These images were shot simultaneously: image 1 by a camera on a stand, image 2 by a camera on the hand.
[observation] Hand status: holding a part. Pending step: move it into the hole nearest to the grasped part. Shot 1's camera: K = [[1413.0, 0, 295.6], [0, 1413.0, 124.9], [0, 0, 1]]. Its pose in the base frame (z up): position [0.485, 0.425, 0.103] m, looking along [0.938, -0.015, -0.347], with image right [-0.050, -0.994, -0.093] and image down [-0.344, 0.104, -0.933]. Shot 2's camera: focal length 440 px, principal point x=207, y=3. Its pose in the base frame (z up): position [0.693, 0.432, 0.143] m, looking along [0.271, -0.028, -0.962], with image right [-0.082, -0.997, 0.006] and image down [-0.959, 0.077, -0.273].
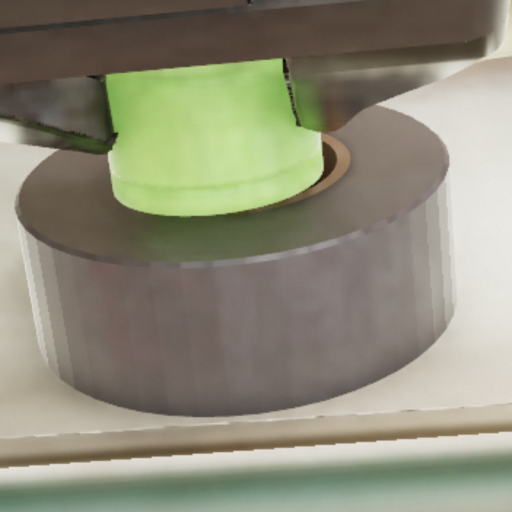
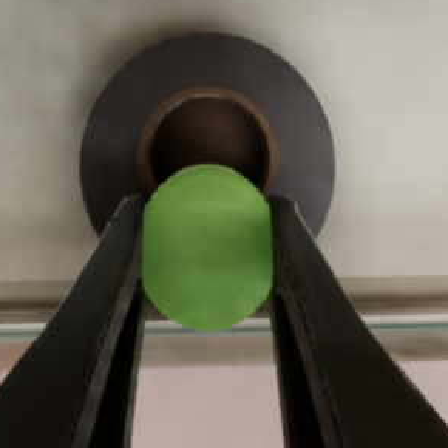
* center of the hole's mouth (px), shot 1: x=231, y=167
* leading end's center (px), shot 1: x=219, y=179
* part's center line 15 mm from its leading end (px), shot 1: x=206, y=77
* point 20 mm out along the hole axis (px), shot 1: x=217, y=42
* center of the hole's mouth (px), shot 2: x=207, y=157
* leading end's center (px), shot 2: x=207, y=230
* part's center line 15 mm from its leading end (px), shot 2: x=207, y=243
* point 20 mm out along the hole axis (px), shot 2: x=208, y=163
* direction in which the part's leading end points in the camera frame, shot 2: [0.00, 0.32, 0.95]
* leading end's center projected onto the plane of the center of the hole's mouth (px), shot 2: x=207, y=226
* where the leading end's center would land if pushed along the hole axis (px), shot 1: x=222, y=210

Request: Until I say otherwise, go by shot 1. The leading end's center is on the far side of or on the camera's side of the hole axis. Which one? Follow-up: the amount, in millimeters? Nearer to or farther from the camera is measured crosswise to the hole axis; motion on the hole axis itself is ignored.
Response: camera's side, 16.0 mm

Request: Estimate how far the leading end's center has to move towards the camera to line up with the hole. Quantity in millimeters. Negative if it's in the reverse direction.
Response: -16.0

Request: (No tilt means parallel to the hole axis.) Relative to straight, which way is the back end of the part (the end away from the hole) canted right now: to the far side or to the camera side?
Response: Far side

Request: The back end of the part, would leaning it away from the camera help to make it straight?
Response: No

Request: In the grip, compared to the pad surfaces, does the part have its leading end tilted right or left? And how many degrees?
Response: 0°

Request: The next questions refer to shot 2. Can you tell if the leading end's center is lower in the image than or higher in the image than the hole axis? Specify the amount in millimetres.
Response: lower, 16.1 mm
